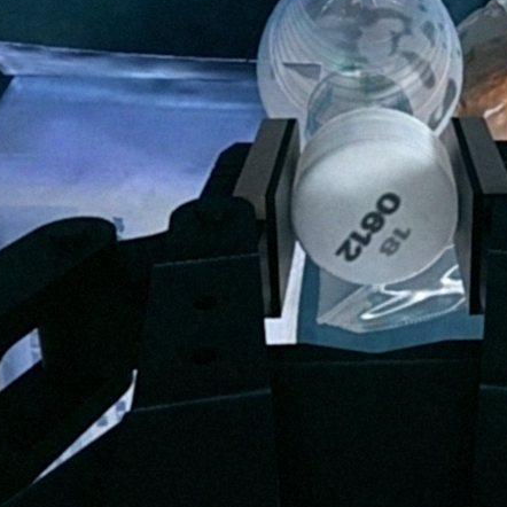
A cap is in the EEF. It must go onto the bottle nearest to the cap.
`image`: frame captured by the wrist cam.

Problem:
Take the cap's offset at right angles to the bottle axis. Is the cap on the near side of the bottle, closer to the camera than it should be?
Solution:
Yes
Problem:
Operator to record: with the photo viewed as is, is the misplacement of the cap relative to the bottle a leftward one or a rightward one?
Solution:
Rightward
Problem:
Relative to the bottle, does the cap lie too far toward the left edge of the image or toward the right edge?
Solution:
It lies too far toward the right edge.
